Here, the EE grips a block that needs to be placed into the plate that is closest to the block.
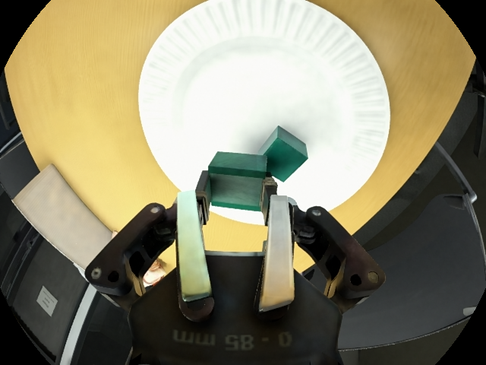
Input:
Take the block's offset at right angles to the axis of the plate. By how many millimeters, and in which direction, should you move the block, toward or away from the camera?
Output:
27 mm toward the camera
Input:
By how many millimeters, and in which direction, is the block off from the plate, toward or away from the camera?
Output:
27 mm away from the camera
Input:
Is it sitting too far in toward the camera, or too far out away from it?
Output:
Too far out away from it
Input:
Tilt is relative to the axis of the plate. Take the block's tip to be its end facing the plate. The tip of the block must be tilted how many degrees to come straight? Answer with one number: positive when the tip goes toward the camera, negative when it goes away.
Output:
+9°
